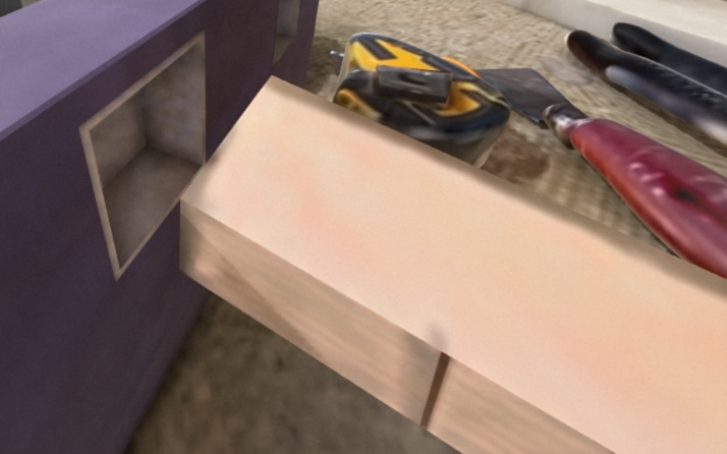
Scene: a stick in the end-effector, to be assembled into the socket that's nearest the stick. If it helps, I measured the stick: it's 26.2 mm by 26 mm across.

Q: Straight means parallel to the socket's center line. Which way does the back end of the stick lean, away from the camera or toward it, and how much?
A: Away from the camera, 6 degrees.
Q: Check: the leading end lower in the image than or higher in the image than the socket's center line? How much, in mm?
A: 0 mm
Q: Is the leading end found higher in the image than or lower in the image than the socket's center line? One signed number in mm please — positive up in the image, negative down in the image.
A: 0
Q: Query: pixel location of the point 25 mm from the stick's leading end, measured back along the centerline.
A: (368, 257)
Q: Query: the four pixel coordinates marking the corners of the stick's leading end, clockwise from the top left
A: (271, 75), (248, 165), (179, 270), (180, 198)
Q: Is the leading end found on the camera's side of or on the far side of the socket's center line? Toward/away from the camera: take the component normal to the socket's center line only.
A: Camera's side
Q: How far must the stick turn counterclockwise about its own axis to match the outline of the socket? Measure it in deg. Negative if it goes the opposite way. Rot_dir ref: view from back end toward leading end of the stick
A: -11
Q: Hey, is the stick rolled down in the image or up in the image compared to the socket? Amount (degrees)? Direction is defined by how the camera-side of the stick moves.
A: 11° down
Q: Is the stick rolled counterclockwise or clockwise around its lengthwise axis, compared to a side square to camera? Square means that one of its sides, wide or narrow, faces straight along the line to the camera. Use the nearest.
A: Clockwise
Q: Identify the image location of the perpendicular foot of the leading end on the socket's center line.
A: (227, 176)
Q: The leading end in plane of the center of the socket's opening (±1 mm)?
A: No
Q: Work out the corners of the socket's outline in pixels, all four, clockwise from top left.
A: (88, 130), (200, 39), (202, 165), (120, 270)
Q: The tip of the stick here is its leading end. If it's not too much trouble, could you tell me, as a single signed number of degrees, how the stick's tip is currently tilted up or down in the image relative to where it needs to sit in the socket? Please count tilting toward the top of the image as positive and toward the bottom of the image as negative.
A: +9°
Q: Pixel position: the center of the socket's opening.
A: (161, 152)
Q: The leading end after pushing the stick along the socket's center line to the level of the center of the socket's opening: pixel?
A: (156, 153)
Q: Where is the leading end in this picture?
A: (223, 177)
